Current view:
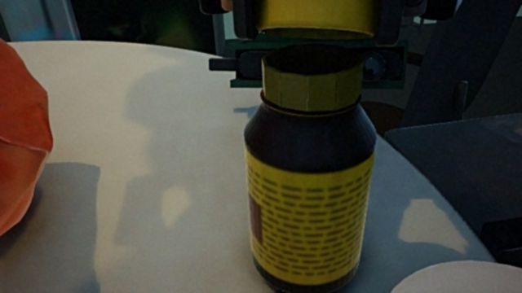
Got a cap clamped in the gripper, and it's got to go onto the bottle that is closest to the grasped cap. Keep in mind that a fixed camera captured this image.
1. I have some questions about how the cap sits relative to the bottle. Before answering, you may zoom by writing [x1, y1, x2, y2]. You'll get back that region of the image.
[250, 0, 440, 190]
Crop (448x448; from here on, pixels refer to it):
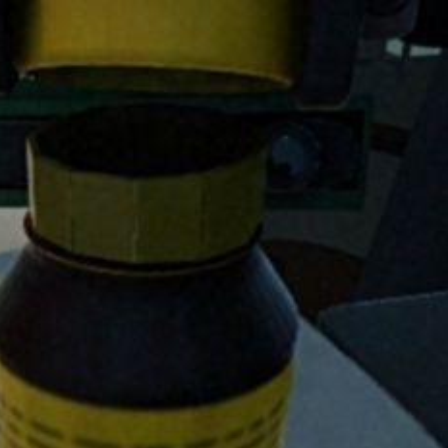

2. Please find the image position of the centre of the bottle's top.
[145, 136]

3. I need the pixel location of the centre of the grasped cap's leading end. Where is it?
[152, 82]

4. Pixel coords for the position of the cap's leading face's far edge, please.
[149, 93]

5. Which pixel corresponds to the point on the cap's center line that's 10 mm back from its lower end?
[157, 9]

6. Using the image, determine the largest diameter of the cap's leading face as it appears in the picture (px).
292 px

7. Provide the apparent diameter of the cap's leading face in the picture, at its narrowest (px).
28 px

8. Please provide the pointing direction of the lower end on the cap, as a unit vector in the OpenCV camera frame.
[-0.05, 0.98, 0.20]

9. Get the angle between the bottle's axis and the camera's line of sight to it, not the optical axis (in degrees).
72 degrees

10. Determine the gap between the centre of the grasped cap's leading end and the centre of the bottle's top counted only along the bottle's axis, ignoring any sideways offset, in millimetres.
8 mm

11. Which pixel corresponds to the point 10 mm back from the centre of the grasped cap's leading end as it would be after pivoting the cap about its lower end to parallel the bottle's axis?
[154, 10]

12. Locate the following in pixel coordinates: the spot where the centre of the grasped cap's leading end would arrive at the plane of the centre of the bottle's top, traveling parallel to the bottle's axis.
[149, 137]

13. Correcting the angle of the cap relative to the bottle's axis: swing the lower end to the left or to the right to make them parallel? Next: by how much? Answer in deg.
Right, 2 degrees

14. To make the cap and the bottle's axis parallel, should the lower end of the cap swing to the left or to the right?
Right

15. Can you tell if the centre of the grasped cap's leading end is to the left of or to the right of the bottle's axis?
Right

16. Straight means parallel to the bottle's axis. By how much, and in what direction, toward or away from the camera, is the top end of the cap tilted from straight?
20° away from the camera

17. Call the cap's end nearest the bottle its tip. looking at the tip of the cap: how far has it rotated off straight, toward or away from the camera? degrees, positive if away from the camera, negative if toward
-20°
